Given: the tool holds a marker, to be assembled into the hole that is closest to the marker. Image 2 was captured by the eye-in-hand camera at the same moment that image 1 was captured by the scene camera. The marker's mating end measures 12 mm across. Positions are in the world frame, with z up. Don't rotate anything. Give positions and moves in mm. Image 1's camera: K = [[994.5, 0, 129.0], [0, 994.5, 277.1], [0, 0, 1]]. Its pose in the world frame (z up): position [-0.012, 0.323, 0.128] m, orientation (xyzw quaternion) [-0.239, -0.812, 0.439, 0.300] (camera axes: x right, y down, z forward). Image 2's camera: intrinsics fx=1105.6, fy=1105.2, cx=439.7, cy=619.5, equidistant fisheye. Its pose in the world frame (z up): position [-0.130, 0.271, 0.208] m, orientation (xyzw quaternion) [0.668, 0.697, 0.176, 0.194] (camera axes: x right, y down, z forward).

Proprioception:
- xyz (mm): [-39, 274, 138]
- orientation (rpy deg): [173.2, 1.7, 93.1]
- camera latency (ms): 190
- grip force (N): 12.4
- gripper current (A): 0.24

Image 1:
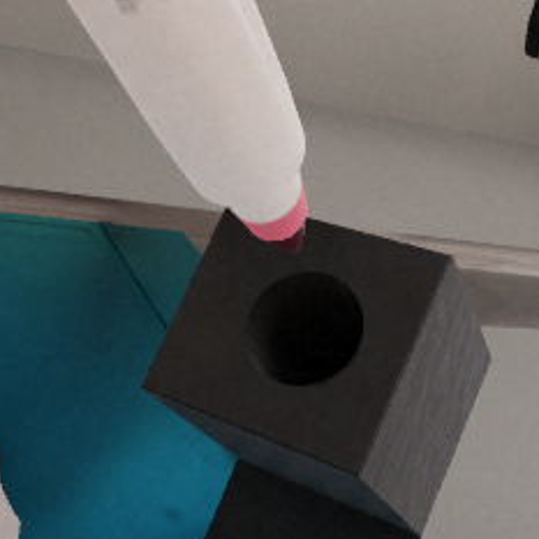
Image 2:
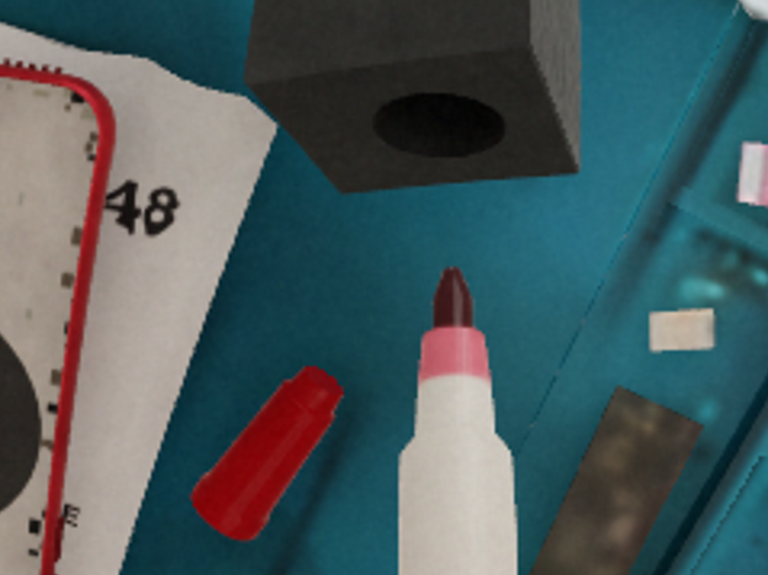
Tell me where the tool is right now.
[-39, 274, 138]
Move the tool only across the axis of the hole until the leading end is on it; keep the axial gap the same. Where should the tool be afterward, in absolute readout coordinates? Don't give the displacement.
[-36, 272, 134]
